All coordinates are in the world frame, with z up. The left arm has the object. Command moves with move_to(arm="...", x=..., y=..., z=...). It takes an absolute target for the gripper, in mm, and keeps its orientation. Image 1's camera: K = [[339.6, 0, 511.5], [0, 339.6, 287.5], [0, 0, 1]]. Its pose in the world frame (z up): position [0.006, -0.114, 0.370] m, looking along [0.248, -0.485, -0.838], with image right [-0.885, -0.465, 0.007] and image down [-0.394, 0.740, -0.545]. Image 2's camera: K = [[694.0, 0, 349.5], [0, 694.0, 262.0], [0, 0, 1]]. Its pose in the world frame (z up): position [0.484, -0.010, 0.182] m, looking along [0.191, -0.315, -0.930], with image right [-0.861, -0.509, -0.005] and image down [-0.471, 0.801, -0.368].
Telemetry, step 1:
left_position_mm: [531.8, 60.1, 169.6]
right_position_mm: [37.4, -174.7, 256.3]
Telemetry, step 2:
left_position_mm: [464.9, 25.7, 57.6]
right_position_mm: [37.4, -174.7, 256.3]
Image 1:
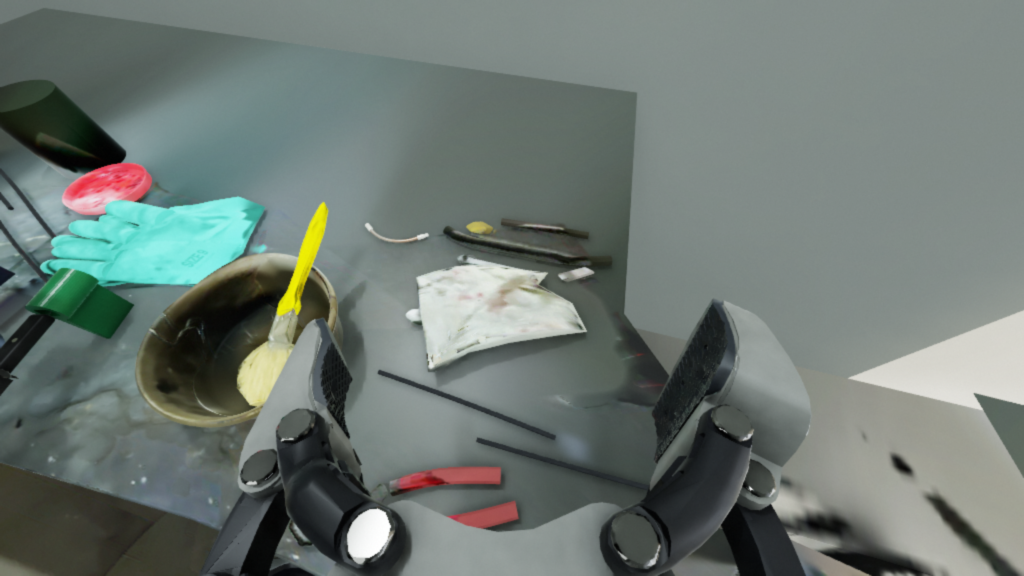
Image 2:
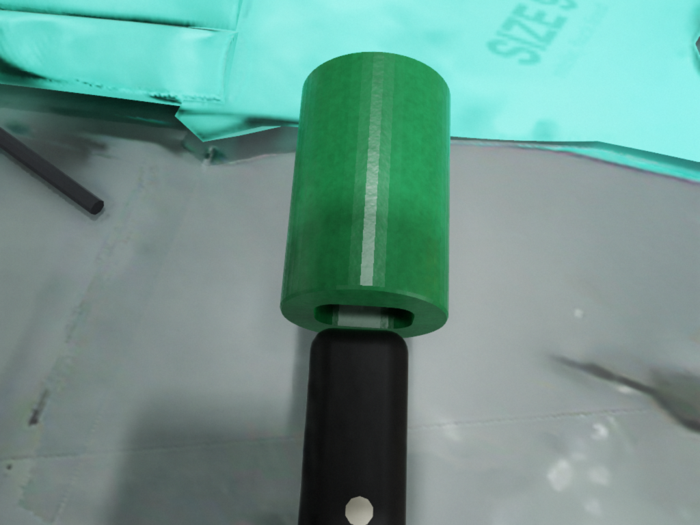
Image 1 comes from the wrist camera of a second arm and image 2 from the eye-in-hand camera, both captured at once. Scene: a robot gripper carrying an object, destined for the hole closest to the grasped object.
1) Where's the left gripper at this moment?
[464.9, 25.7, 57.6]
